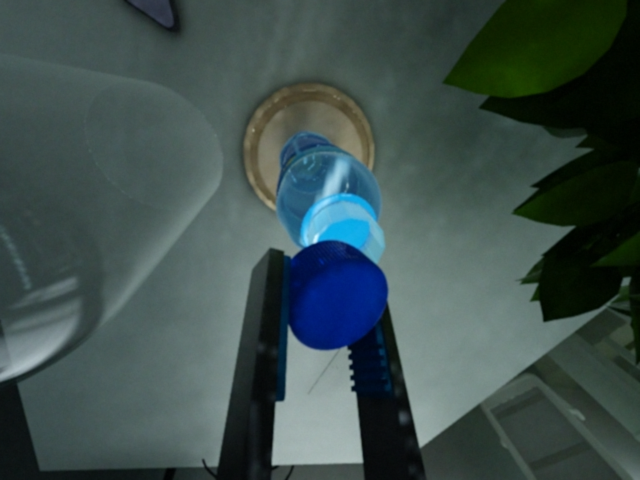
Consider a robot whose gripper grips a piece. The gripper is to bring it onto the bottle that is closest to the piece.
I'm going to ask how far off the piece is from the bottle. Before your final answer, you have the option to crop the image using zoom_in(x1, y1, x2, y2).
zoom_in(220, 160, 420, 360)
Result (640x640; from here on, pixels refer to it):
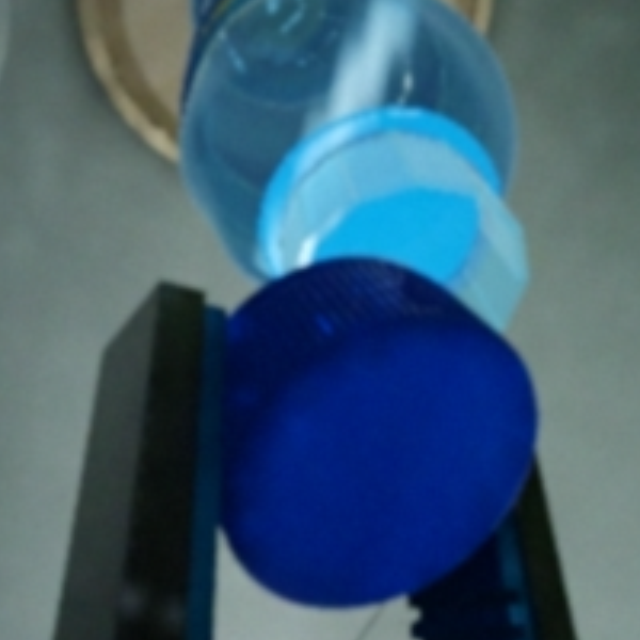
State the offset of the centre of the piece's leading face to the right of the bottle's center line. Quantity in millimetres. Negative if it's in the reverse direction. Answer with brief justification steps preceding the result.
Leading end at (331, 387), bottle at (410, 288)
Gap along the axis ≈ 9.8 mm
Pushed straight on, it lands at (321, 344)
Its miss has a component of 102.7 px to the left
Scale that way ≈ 6.72 px/mm
Offset = 102.7 / 6.72 = 15.3 mm
Answer: -15.3
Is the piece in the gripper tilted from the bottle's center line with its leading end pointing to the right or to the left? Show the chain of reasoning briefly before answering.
Leading end at (331, 387)
20 mm back along its center line: (397, 478)
If it were straight, that would be at (357, 500)
The difference has a component of 44.2 px to the right
At about 8.62 px/mm, that's 44.2 / 8.62 = 5.1 mm
Its back end leans asin(5.1 / 20) = 15° that way, so its leading end points to the left
Answer: Left
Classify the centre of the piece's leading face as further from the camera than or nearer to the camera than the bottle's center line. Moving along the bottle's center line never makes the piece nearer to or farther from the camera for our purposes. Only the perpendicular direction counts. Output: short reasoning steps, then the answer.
Leading end at (331, 387), bottle at (410, 288)
Gap along the axis ≈ 9.8 mm
Pushed straight on, it lands at (321, 344)
Its miss has a component of 25.1 px further from the camera
Scale that way ≈ 5.4 px/mm
Offset = 25.1 / 5.4 = 4.6 mm
Answer: Further
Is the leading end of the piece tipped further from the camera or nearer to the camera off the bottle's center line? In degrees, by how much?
2 degrees further
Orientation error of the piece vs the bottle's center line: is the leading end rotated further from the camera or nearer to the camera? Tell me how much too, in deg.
2 degrees further
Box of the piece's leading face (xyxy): [187, 253, 456, 506]
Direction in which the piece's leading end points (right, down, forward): [-0.37, -0.37, 0.85]
